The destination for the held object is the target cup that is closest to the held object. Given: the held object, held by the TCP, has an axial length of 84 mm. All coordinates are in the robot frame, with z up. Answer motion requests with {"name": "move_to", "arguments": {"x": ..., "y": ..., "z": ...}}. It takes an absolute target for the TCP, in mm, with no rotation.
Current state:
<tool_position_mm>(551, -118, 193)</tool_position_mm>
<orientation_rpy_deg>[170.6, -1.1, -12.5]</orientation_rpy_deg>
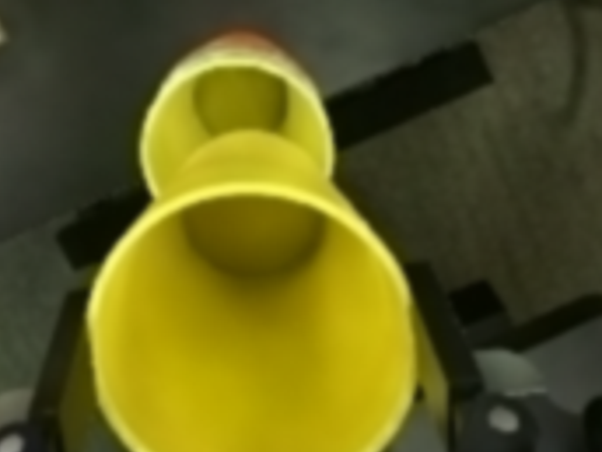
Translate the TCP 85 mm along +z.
{"name": "move_to", "arguments": {"x": 551, "y": -118, "z": 278}}
